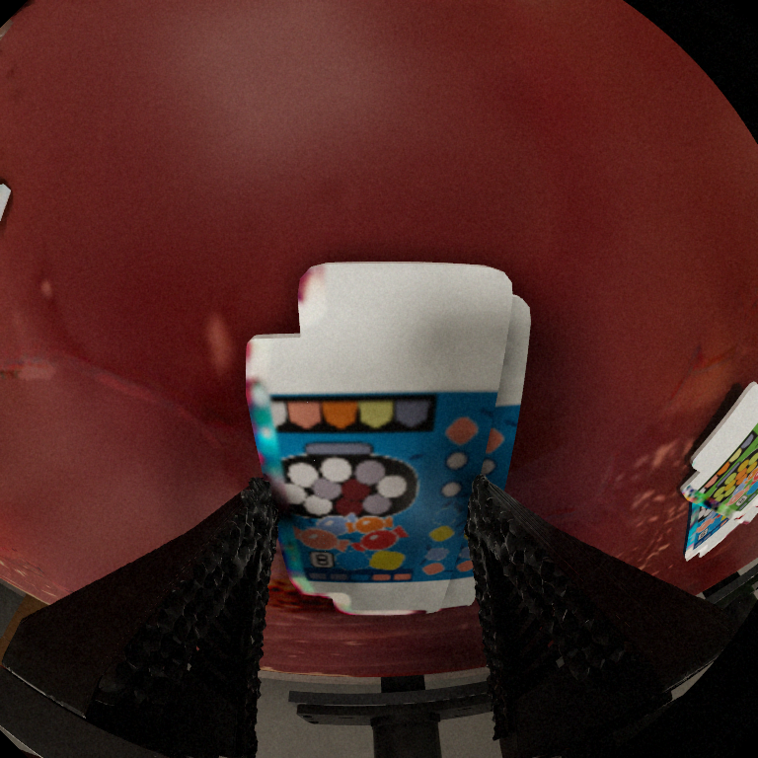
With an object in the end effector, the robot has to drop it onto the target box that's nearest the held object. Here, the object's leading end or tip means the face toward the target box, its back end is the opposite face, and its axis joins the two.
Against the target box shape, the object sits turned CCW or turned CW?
CW
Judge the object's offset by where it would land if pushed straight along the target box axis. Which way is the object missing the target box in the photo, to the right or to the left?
It's missing it to the left.
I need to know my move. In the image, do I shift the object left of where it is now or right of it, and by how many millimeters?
Right of it, 11 mm
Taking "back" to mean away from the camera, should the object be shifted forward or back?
back
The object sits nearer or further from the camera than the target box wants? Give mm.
Nearer, 9 mm.
